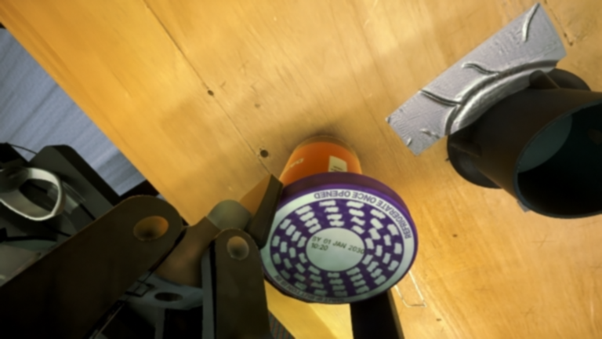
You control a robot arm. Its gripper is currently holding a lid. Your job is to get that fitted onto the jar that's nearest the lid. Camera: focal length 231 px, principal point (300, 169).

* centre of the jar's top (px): (309, 267)
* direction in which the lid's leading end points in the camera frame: [0.04, -0.44, 0.90]
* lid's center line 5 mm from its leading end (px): (334, 247)
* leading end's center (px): (333, 238)

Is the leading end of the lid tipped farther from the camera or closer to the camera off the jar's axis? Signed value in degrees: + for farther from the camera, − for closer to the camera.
0

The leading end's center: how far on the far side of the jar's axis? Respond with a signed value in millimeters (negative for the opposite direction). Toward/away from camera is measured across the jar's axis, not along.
-29.9

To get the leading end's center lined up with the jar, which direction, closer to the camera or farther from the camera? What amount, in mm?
farther, 29.9 mm
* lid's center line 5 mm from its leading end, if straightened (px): (333, 246)
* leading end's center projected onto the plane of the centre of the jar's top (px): (334, 225)
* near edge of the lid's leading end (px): (342, 170)
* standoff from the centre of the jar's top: 9.1 mm
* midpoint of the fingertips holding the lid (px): (319, 227)
